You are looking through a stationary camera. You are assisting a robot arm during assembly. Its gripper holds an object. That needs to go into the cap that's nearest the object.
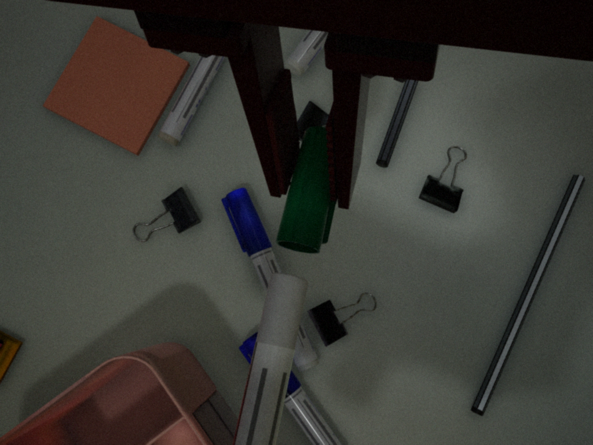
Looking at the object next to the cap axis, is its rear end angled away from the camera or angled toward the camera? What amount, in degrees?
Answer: 0°
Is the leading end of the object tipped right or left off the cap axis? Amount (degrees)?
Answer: left, 1°
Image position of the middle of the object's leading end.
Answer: [289, 276]
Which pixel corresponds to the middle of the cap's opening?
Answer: [297, 247]
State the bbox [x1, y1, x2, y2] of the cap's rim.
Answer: [278, 241, 317, 253]
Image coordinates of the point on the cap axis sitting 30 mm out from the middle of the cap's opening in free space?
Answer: [278, 331]
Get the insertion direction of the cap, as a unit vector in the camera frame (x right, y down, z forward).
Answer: [0.22, -0.95, 0.23]
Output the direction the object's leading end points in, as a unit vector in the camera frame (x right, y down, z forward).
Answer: [0.21, -0.95, 0.24]
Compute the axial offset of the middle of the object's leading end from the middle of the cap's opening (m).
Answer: 0.0112 m
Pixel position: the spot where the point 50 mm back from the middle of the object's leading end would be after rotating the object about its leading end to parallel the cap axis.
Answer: [256, 425]
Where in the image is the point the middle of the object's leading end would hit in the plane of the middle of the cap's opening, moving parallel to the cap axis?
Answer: [296, 245]
